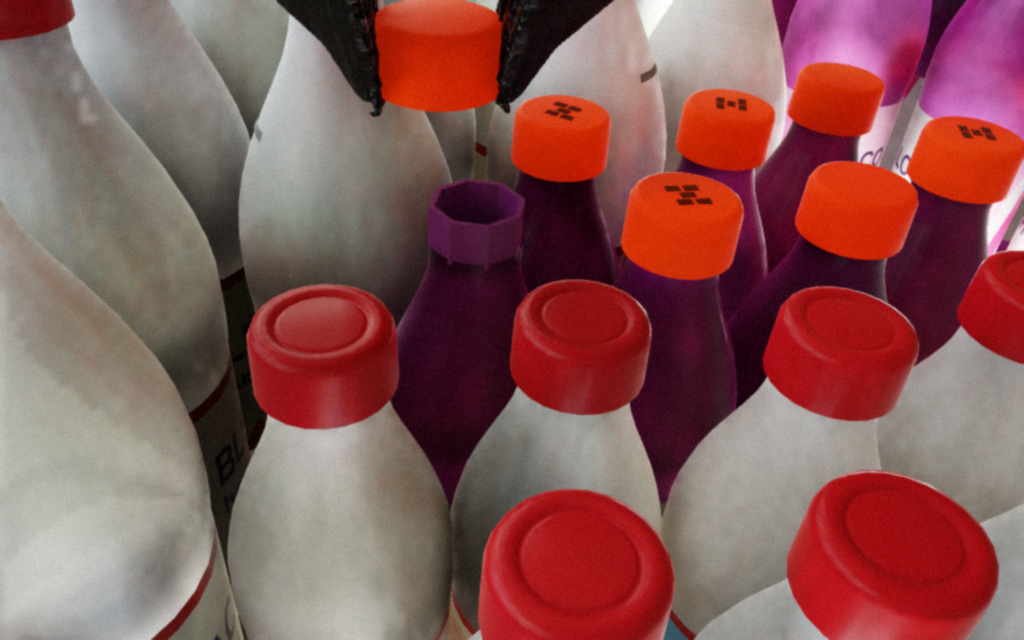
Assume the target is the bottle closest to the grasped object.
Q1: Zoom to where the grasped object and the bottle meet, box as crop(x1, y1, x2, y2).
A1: crop(240, 0, 580, 340)
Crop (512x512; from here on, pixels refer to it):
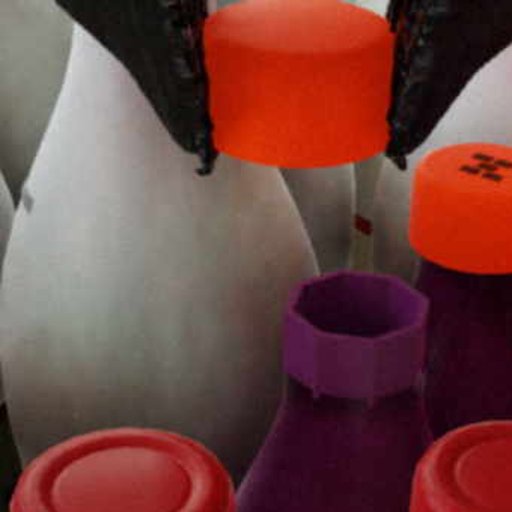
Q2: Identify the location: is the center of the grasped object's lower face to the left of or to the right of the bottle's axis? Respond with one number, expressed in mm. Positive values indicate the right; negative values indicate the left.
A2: -10.0
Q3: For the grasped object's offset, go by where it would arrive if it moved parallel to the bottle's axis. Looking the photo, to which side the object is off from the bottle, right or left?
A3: Left
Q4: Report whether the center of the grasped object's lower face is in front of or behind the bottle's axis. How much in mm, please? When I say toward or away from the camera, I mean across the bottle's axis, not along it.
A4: behind, 1.4 mm
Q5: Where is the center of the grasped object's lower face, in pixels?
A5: (299, 127)
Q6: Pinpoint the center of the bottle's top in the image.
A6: (357, 304)
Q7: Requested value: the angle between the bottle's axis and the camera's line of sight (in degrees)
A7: 60.6°
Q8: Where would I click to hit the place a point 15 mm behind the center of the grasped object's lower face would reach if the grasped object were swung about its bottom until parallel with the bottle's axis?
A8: (299, 28)
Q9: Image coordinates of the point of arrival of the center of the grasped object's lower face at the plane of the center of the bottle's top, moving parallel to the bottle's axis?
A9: (298, 298)
